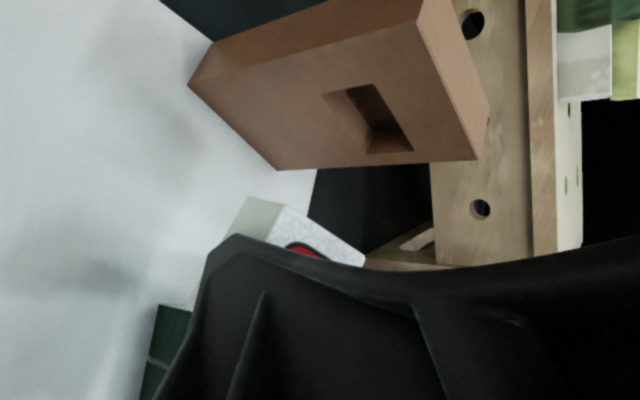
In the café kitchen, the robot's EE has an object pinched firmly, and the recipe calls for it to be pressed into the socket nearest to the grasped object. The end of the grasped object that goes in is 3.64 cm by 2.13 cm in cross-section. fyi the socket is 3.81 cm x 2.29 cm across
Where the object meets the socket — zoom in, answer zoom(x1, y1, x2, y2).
zoom(90, 0, 460, 370)
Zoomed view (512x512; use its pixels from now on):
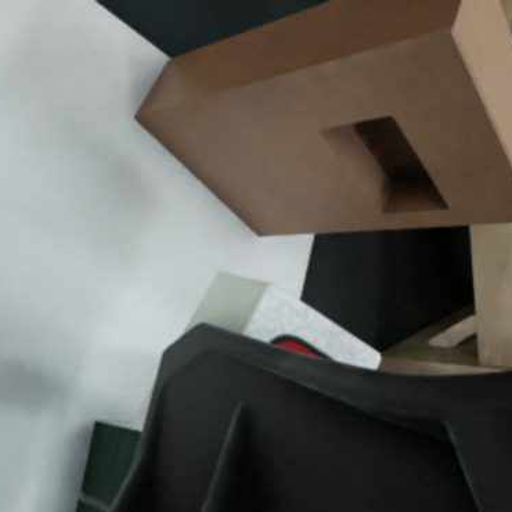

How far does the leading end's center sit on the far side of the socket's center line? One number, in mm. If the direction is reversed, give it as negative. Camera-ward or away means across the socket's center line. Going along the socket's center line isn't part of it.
-11

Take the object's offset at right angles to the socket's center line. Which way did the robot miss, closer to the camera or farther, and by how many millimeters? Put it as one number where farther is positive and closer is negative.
-11 mm

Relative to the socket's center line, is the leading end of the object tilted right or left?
right

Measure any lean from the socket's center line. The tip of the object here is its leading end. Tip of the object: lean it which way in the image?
Left

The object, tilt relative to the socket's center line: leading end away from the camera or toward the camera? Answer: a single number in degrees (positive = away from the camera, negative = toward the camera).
-12

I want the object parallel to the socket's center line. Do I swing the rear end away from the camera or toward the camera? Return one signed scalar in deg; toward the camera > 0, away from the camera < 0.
12

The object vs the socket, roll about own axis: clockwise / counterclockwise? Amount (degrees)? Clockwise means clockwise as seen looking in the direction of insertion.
counterclockwise, 9°

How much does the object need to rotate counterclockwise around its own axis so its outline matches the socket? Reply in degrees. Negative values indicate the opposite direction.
-9

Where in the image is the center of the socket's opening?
(386, 170)

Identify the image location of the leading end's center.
(302, 312)

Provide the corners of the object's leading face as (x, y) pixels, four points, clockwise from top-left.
(218, 268), (271, 280), (383, 355), (325, 336)

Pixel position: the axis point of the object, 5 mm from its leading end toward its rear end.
(292, 332)

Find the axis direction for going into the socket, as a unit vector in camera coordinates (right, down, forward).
[0.32, -0.86, 0.41]

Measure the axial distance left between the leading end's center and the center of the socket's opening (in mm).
52 mm

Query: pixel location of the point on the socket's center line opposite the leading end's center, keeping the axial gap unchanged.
(328, 339)

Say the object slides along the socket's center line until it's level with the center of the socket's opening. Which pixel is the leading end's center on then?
(368, 136)
